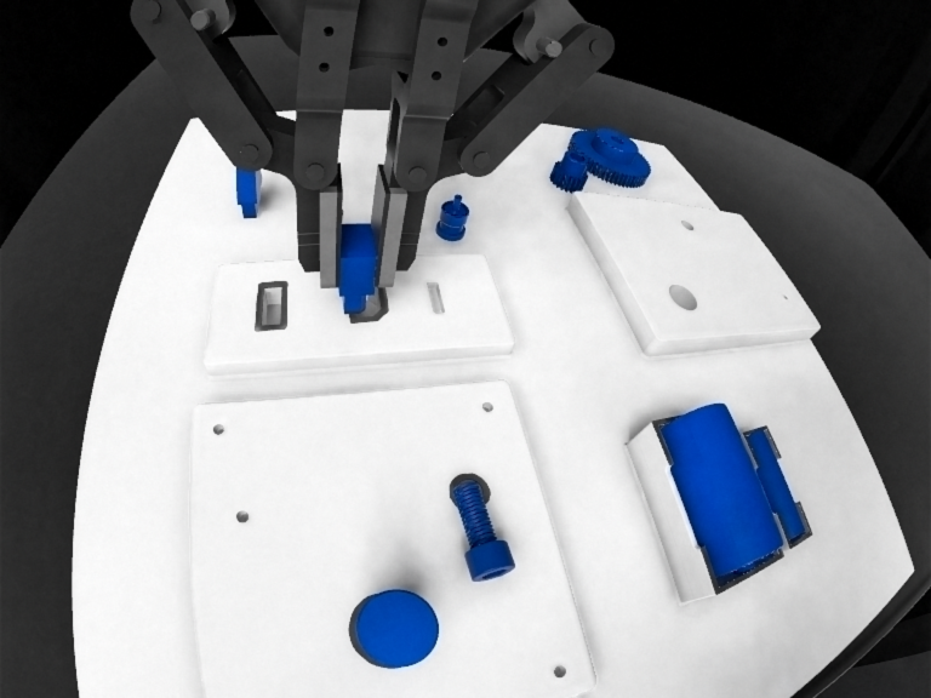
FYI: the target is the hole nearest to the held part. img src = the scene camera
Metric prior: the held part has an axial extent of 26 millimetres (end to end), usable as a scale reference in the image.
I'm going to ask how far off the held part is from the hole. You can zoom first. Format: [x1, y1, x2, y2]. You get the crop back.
[250, 210, 430, 390]
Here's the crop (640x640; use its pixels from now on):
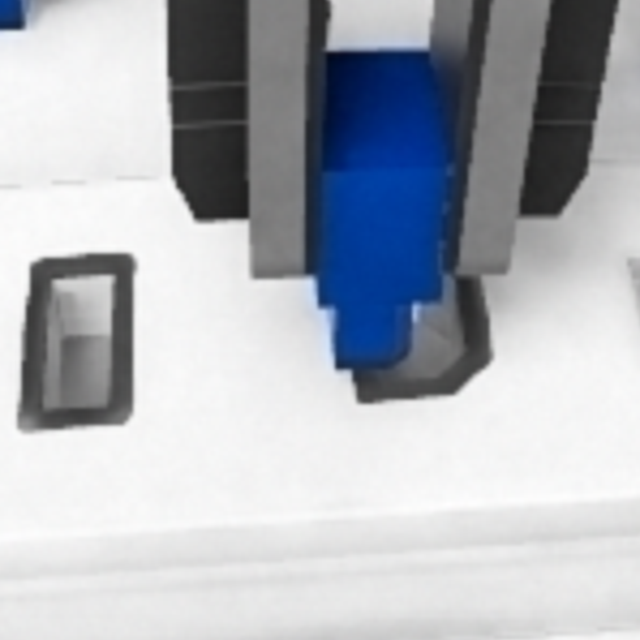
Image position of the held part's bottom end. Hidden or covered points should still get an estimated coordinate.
x=365, y=316
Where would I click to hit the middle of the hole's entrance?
x=415, y=314
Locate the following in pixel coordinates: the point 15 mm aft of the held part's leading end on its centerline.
x=371, y=201
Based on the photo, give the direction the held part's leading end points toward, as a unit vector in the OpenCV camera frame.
[-0.20, 0.69, 0.70]
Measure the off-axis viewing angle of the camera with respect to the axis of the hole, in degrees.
41.5
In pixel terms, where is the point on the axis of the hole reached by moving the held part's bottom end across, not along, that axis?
x=417, y=283
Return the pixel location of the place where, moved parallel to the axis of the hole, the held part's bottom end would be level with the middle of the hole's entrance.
x=365, y=348
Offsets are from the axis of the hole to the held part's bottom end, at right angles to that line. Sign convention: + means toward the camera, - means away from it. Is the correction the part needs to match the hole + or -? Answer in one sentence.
The correction is -.
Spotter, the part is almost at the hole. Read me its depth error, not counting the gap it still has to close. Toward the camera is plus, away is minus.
+5 mm
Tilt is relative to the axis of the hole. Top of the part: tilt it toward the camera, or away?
Toward
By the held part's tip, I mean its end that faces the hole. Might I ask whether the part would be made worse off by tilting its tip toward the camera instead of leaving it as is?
Yes
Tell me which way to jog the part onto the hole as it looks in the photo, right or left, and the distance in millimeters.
Right, 5 millimeters
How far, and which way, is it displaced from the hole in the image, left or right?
5 mm left
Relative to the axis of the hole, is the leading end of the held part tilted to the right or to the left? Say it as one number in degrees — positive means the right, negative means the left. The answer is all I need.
-1.0
